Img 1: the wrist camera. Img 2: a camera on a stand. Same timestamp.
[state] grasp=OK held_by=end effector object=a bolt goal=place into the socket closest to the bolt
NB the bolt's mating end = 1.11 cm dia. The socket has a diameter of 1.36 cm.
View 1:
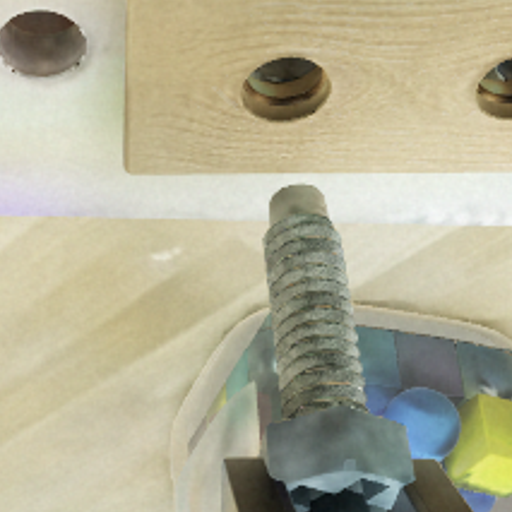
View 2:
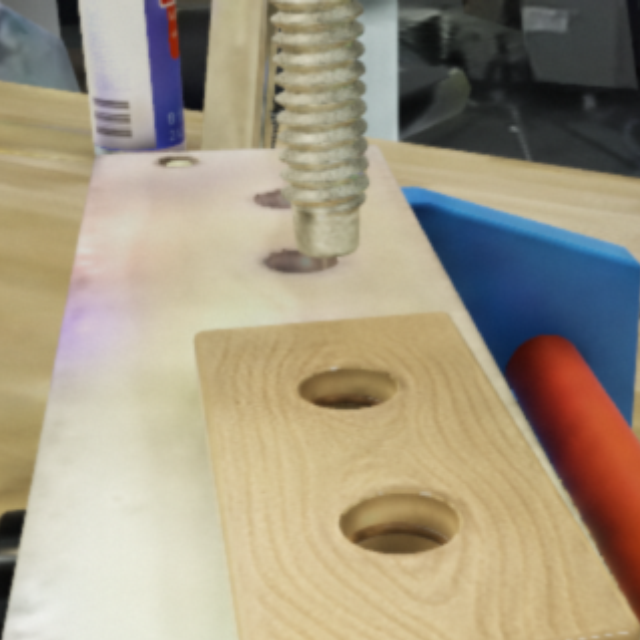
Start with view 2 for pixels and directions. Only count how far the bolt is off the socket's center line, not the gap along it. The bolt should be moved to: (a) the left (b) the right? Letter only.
b
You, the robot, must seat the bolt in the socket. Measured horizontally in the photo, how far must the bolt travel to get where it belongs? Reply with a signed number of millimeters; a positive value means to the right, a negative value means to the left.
+2 mm
